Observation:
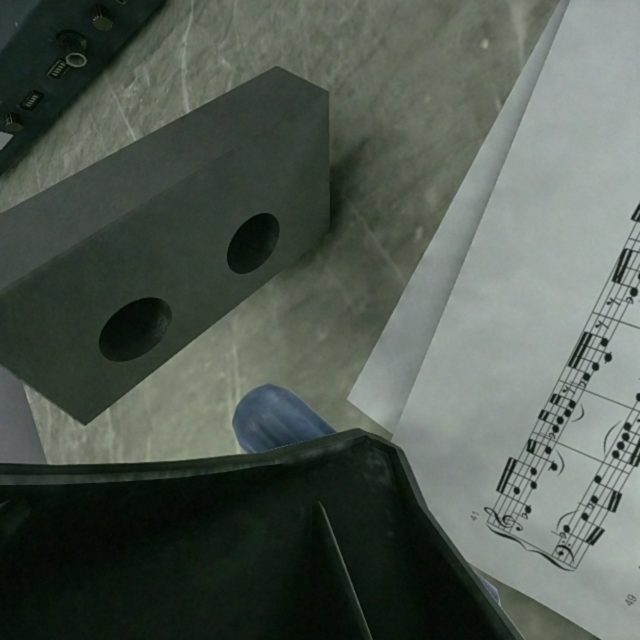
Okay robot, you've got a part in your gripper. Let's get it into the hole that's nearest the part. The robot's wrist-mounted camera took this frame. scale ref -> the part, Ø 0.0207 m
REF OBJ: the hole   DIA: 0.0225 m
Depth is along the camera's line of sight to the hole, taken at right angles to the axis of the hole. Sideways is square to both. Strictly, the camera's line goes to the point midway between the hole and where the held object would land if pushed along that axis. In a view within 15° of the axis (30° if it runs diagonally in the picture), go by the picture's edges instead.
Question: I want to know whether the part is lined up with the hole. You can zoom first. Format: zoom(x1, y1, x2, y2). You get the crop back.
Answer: zoom(50, 190, 340, 480)
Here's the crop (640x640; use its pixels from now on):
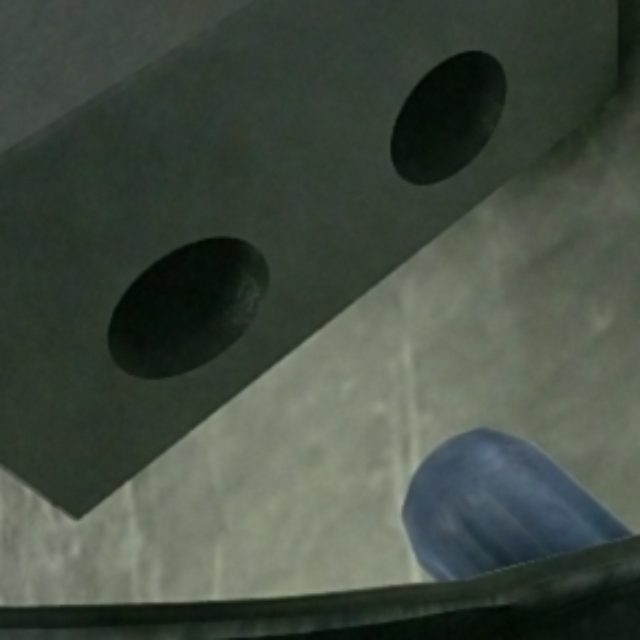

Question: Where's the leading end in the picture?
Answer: [439, 465]

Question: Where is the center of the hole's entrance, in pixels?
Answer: [193, 309]

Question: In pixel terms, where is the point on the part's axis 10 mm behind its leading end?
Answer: [492, 516]

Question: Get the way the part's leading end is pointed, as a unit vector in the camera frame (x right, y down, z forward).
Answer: [-0.73, -0.57, 0.38]

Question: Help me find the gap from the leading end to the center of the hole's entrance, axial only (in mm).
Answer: 34.7

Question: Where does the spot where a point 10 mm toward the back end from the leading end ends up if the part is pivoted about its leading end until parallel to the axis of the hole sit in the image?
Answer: [491, 516]

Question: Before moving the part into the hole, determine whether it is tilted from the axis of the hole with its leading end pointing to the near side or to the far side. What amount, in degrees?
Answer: 1 degree to the near side

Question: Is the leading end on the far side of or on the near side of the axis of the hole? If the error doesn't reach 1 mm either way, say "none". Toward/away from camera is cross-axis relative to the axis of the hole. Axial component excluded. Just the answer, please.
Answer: Far side
